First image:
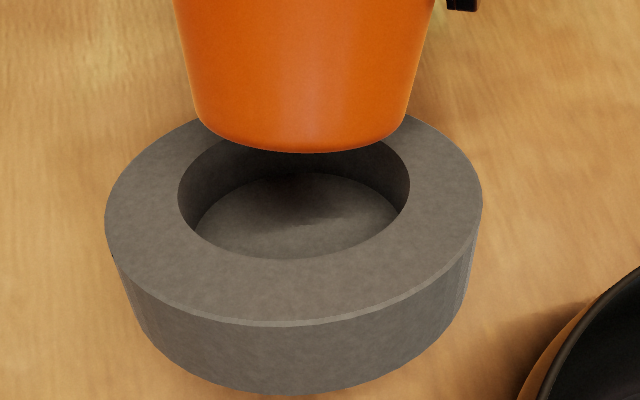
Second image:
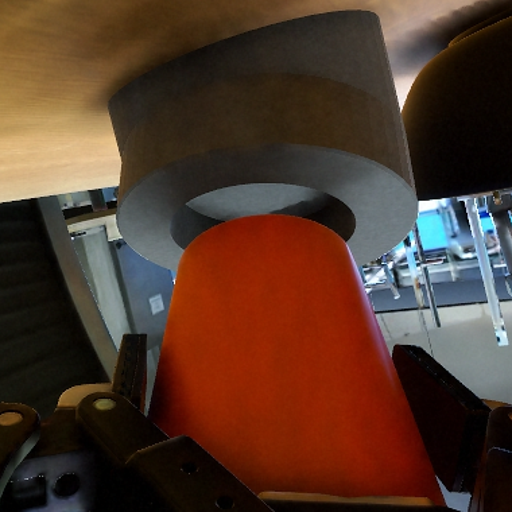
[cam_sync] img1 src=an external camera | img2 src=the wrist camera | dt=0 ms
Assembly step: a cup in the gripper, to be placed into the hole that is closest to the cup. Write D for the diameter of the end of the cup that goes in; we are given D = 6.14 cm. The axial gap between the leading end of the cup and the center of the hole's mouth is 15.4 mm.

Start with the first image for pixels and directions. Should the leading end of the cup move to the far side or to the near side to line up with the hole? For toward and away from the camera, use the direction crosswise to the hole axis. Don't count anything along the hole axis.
Near side
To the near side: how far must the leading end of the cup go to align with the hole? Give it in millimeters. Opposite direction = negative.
7
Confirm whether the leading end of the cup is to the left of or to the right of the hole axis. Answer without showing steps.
Right
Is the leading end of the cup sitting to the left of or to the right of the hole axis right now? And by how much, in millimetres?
Right, 3 mm
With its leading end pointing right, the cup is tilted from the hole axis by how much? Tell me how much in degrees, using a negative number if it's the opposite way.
-5
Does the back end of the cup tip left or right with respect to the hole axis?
Right
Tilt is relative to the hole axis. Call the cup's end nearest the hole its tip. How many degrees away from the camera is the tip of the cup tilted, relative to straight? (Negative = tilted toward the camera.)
-9°
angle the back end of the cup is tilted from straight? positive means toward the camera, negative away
-9°
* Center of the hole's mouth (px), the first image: (293, 179)
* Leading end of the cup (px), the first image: (300, 118)
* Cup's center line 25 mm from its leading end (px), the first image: (302, 25)
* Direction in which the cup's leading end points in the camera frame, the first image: [-0.04, 0.88, 0.47]
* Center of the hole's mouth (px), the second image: (260, 231)
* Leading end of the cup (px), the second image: (263, 262)
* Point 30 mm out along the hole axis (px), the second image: (261, 310)
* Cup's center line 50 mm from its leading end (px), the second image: (273, 408)
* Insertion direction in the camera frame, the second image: [0.06, -0.90, 0.43]
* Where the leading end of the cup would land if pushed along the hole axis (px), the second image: (262, 221)
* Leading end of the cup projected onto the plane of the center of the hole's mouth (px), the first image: (303, 164)
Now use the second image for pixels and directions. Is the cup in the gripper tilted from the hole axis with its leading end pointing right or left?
Left
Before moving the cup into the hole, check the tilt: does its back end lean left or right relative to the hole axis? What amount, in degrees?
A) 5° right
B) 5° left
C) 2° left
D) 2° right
D
